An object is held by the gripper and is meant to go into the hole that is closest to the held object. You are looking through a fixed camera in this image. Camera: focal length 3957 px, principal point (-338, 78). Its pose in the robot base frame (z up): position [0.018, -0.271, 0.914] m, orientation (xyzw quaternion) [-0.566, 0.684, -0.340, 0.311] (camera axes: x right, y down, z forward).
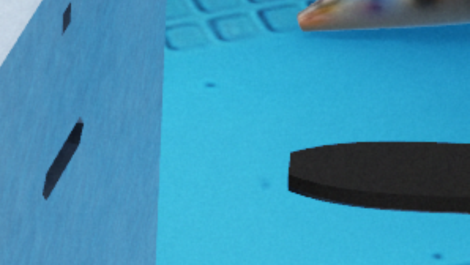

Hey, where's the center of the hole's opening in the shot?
(63, 158)
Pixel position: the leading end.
(289, 171)
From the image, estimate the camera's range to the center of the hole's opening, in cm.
42.9 cm
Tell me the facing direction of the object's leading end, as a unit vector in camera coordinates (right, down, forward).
[-0.98, -0.04, 0.22]
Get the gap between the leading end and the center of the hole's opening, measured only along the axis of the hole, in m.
0.024 m
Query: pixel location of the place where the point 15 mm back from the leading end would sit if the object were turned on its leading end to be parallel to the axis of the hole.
(428, 201)
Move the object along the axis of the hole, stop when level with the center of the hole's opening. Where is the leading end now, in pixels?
(73, 125)
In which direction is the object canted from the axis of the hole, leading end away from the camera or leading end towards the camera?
Towards
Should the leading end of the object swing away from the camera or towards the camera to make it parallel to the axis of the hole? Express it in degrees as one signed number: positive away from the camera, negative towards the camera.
8
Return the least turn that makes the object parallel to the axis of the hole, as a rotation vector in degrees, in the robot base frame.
[3, -2, -12]
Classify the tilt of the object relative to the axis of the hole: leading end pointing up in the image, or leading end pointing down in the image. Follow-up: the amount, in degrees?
Down, 10°
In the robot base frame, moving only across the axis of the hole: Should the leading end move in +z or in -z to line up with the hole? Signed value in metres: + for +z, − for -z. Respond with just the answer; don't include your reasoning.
-0.002
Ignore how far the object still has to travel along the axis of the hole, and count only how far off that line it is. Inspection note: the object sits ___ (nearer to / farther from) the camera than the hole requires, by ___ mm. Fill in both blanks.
Farther from, 1 mm
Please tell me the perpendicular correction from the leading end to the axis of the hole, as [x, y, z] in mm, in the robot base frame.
[-2.7, 1.8, -2.3]
